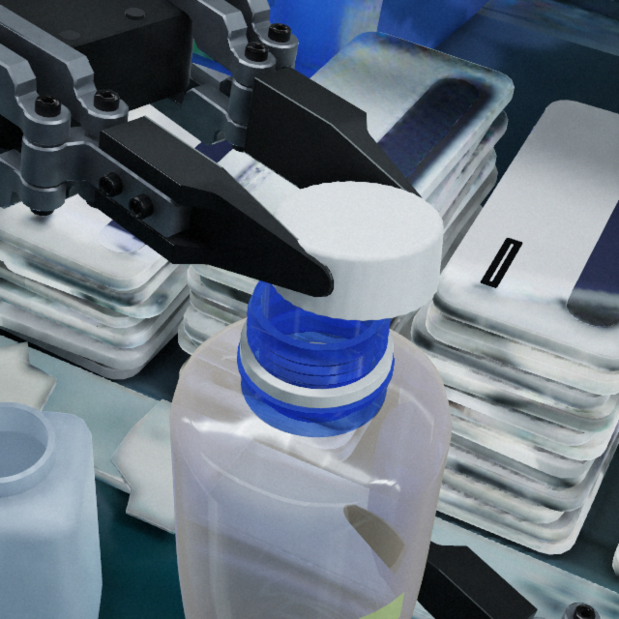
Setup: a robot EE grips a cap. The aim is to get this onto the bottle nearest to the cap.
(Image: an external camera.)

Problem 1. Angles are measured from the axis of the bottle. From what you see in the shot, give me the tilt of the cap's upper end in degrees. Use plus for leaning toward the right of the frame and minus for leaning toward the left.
-2°
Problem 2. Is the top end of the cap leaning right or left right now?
Left
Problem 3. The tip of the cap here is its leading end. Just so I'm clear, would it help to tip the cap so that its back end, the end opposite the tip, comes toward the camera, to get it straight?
Yes
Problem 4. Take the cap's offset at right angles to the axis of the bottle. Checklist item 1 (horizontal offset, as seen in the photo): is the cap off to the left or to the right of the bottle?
Right
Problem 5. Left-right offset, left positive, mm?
-7.0 mm
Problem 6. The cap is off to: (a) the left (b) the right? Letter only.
b
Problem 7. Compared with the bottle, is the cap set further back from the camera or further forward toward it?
Further back
